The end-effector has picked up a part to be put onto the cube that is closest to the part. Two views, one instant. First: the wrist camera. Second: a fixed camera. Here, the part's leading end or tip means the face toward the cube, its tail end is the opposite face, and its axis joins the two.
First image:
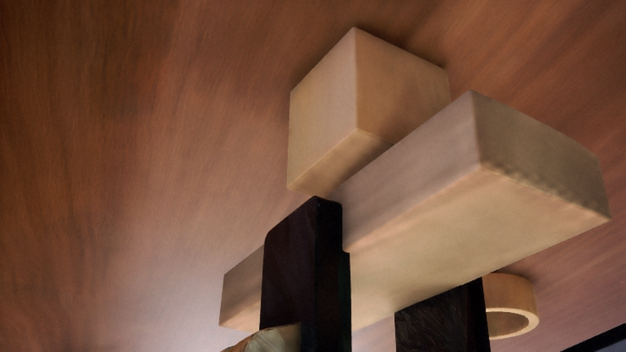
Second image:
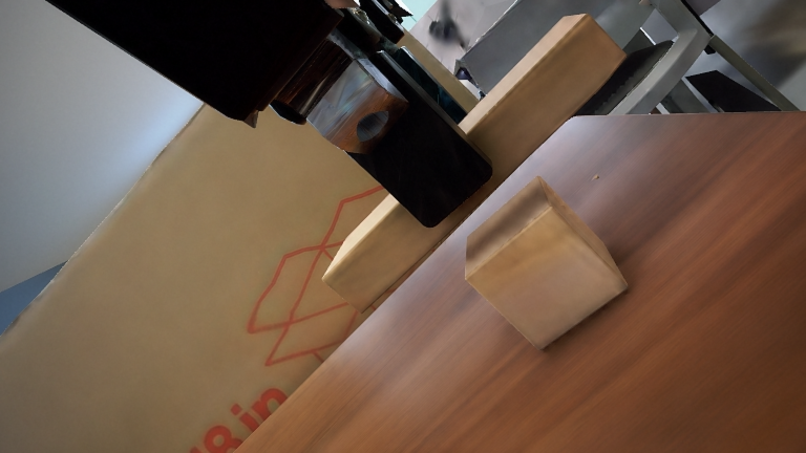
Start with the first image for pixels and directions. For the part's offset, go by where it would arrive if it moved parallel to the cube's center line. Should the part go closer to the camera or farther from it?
Farther

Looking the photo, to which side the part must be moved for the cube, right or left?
Left
